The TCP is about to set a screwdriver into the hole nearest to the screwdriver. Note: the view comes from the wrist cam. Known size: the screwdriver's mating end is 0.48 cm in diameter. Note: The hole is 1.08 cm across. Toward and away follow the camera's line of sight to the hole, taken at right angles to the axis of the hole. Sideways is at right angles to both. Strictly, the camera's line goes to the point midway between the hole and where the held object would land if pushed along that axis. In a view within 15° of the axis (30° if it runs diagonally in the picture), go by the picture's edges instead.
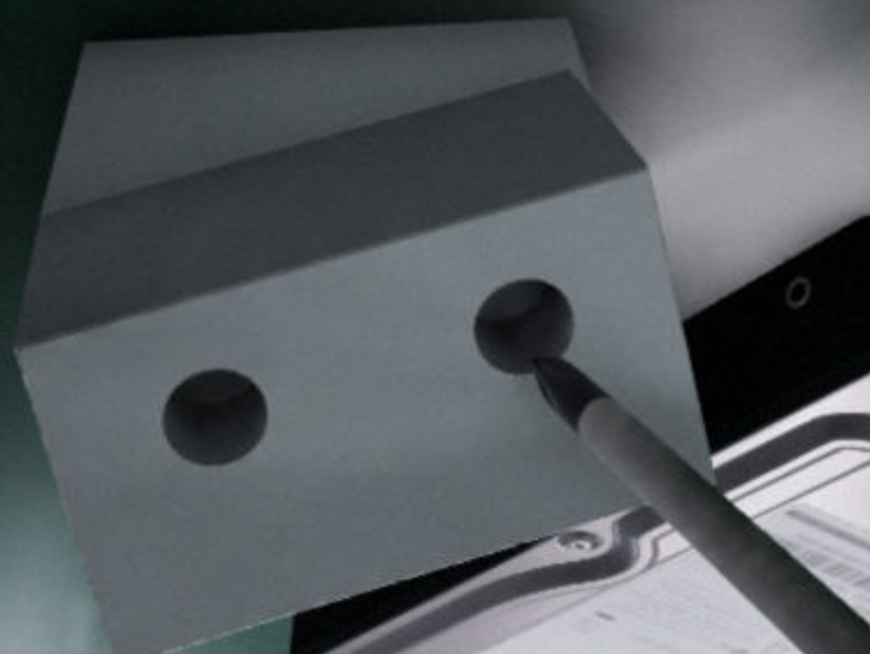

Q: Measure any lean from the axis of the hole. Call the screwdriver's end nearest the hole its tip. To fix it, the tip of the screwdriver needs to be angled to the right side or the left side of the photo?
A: It needs to be angled to the right side.
